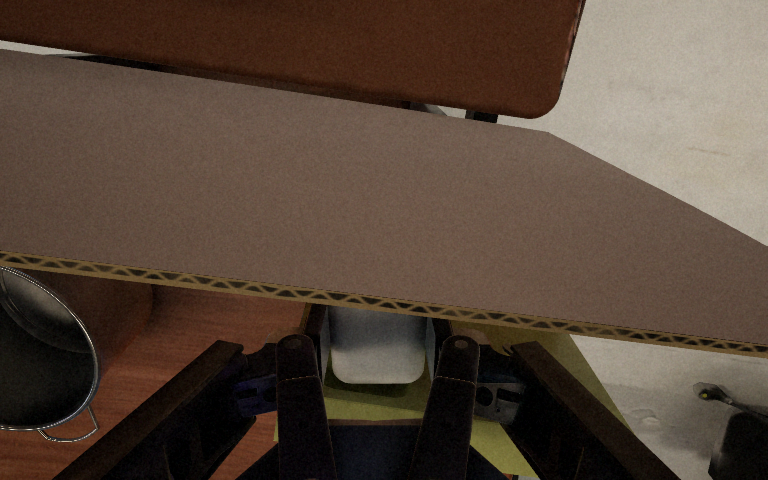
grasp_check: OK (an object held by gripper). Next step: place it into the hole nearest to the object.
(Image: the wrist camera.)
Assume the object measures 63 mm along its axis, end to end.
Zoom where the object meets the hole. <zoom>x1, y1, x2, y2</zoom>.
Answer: <zoom>250, 200, 480, 430</zoom>
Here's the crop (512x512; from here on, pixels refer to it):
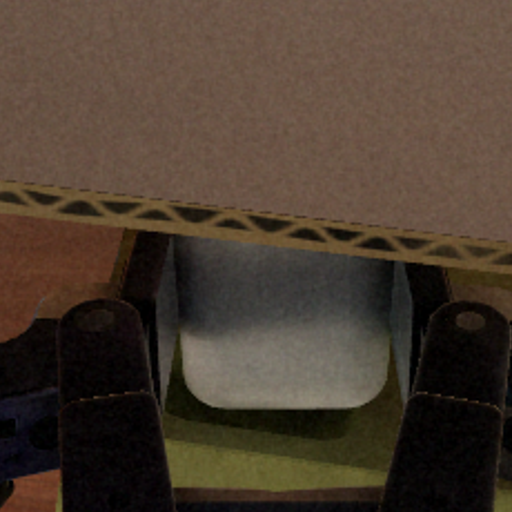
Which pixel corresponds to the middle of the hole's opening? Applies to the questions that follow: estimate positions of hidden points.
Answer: (255,383)
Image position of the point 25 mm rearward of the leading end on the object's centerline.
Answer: (285,268)
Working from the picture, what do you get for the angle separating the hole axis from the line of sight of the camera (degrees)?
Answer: 52°
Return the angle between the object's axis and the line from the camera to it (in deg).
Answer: 40°
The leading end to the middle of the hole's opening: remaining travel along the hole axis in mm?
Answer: 8 mm
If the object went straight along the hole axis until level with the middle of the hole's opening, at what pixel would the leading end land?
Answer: (278,392)
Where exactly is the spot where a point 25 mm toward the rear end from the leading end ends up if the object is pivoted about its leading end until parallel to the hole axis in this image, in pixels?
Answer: (311,251)
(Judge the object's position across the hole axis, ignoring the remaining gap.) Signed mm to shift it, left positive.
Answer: 5 mm
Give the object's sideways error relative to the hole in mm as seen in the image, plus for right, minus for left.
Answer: +5 mm
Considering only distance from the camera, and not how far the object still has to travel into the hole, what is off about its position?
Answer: It is too close to the camera
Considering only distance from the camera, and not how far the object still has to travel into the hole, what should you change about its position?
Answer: Move it farther from the camera
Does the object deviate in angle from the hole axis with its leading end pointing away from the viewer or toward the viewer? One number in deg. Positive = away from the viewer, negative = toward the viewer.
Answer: 14
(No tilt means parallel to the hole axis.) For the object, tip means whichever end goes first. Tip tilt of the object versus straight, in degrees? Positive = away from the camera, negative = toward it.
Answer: +14°
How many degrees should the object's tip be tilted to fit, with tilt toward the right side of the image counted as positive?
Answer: -9°
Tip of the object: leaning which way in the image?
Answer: Right
